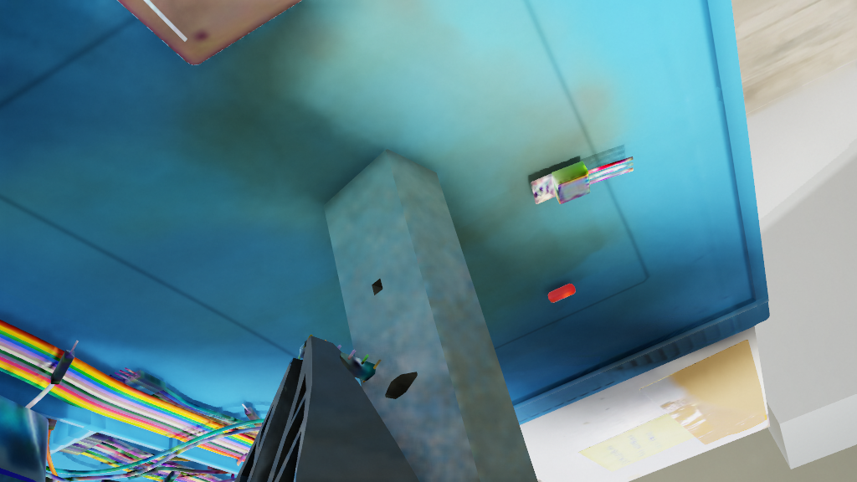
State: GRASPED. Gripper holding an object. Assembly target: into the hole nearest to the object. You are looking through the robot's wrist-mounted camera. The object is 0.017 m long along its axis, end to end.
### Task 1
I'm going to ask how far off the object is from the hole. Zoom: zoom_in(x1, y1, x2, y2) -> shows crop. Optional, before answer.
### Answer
zoom_in(270, 292, 460, 482)
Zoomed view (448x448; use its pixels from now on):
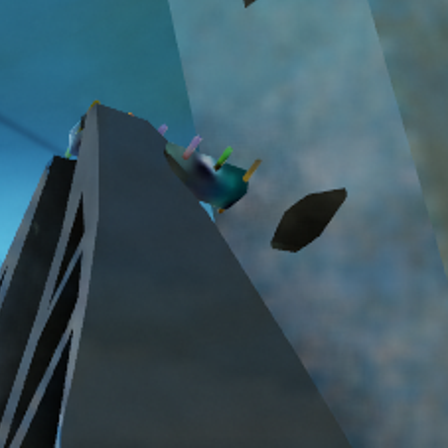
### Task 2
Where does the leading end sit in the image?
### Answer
(248, 190)
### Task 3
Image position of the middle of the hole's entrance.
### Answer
(308, 219)
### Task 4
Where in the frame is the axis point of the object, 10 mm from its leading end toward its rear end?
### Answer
(149, 153)
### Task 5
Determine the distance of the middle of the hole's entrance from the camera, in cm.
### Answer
15.8 cm
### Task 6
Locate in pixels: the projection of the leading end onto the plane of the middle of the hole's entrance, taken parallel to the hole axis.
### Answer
(307, 201)
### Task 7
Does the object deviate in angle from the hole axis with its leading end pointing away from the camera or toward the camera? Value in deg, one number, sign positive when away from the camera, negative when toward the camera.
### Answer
-14
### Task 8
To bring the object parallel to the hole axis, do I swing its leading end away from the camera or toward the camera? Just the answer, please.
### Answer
Away
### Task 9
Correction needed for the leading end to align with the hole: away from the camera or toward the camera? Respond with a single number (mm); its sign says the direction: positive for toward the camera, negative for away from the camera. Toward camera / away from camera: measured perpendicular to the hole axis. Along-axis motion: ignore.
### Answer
0.6
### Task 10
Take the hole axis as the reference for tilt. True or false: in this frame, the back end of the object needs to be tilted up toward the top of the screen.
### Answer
False
